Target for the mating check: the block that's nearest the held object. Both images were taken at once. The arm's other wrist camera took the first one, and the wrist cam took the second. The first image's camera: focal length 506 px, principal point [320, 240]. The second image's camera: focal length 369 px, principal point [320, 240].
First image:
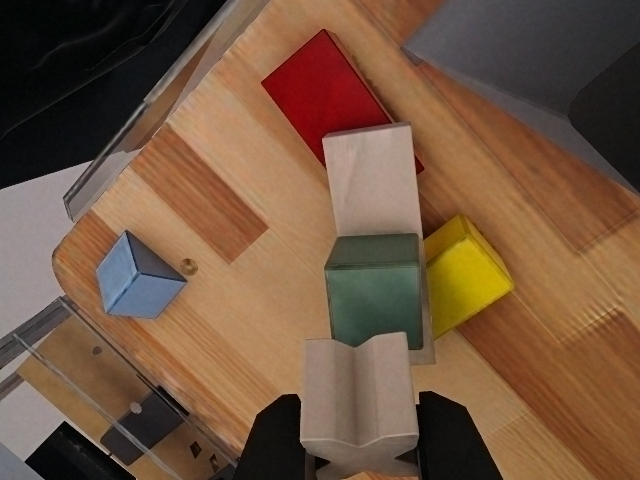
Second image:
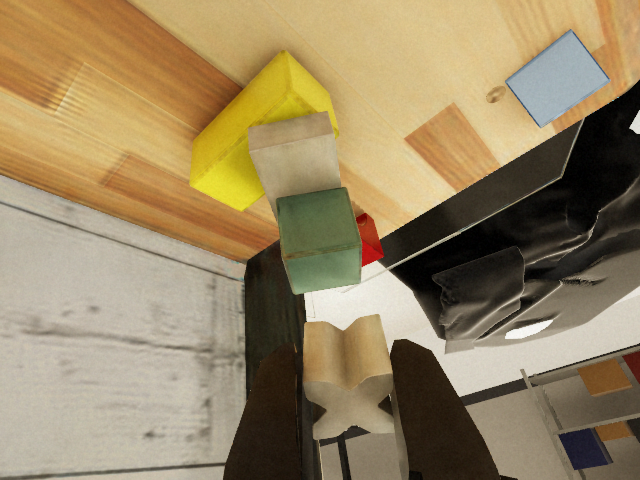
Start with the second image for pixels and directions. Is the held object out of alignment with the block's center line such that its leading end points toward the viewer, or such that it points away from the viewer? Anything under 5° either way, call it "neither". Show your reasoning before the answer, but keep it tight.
If it were straight, the held object would be seen about 72° from end-on
It's seen about 44° from end-on
Its back end leans 72 - 44 = 28° toward the viewer, so its leading end points away from the viewer
Answer: away

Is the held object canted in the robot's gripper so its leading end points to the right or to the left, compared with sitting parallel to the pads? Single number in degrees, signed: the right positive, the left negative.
0
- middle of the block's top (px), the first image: [374, 309]
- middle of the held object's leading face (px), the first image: [358, 361]
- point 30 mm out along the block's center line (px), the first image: [367, 364]
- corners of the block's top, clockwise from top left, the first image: [322, 265], [420, 262], [424, 352], [332, 352]
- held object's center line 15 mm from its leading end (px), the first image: [361, 418]
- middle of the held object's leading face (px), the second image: [345, 345]
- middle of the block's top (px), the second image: [325, 272]
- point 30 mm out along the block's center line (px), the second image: [339, 349]
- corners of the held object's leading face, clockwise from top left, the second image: [303, 320], [379, 313], [383, 368], [313, 375]
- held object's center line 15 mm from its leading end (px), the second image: [348, 381]
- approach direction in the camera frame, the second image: [-0.15, -0.81, 0.57]
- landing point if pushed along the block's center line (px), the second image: [331, 271]
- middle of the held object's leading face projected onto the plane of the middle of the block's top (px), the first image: [366, 309]

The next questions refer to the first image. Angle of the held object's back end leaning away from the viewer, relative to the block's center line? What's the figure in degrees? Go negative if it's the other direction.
+27

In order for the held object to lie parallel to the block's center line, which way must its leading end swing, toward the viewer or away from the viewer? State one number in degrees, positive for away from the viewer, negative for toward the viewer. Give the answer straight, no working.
+27
